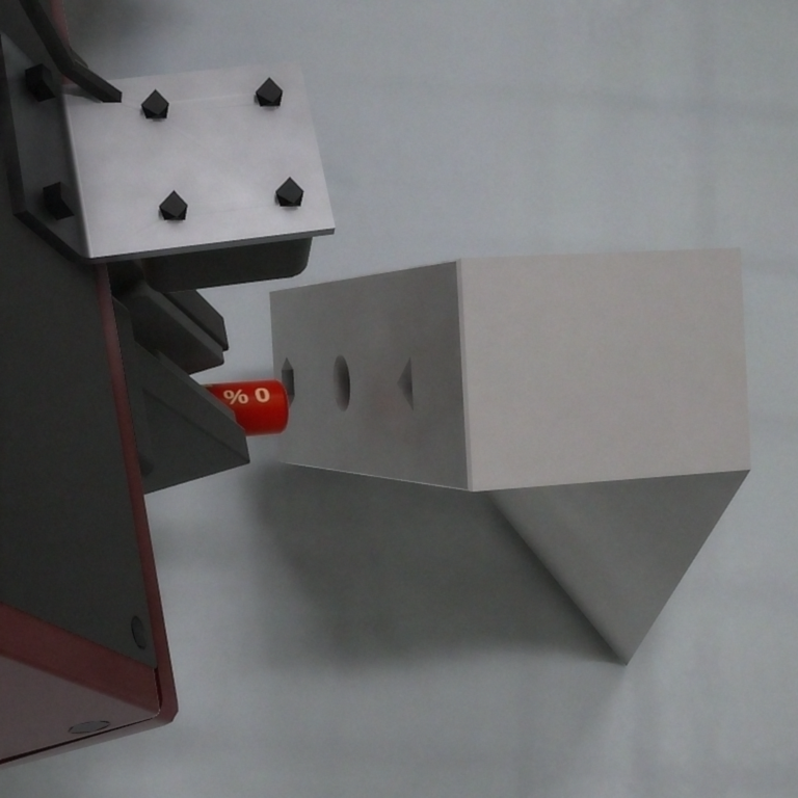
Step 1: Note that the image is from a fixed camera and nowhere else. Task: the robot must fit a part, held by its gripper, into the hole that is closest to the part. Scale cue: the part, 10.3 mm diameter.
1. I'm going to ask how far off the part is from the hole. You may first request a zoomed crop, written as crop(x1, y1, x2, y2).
crop(200, 300, 380, 480)
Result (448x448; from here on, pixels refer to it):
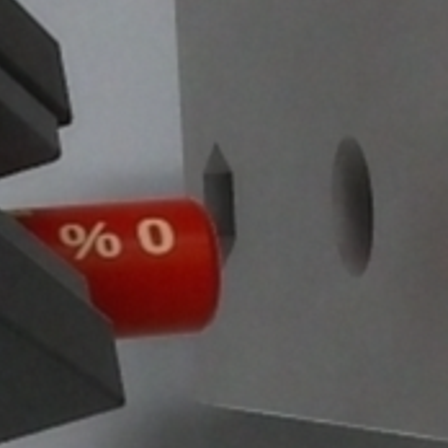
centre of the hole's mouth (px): (352, 206)
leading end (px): (206, 264)
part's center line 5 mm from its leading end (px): (142, 269)
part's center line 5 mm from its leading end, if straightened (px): (142, 268)
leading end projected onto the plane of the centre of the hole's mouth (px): (363, 254)
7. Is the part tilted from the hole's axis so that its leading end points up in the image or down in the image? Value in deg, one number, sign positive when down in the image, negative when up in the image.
-0.7
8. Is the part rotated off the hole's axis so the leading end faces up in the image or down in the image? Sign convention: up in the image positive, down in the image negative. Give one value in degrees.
0.7
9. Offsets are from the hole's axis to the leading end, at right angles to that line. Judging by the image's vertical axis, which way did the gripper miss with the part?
Down
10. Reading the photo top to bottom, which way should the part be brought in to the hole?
Toward the top
